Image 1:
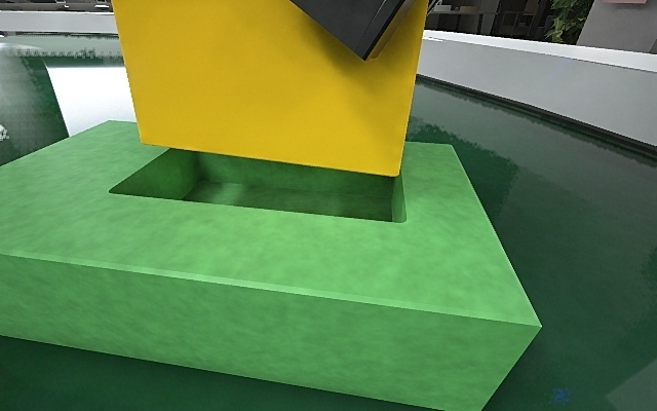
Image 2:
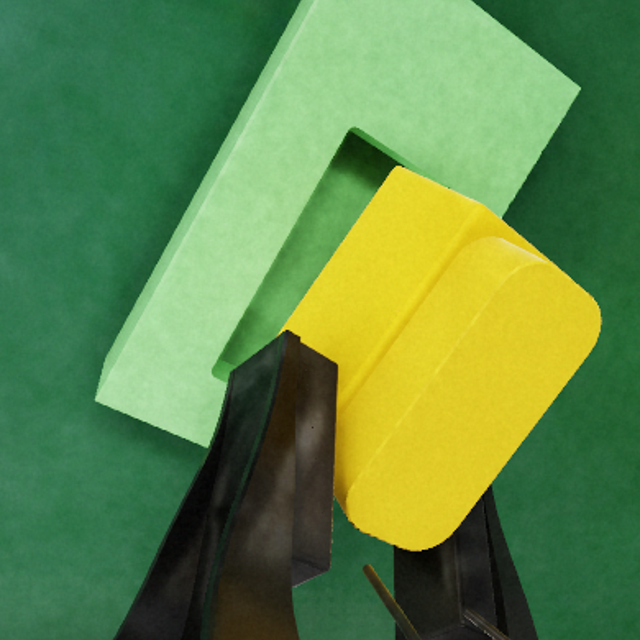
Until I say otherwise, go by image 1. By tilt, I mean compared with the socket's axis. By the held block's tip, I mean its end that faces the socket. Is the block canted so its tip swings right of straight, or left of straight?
Left
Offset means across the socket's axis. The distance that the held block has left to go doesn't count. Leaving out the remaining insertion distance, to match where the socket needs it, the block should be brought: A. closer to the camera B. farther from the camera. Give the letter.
A
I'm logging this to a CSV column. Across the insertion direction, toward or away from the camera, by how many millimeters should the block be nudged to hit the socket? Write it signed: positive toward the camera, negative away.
5.7
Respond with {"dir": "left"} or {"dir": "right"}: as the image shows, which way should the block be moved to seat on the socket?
{"dir": "left"}
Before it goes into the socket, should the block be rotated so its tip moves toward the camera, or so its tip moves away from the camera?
It should be rotated so its tip moves away from the camera.
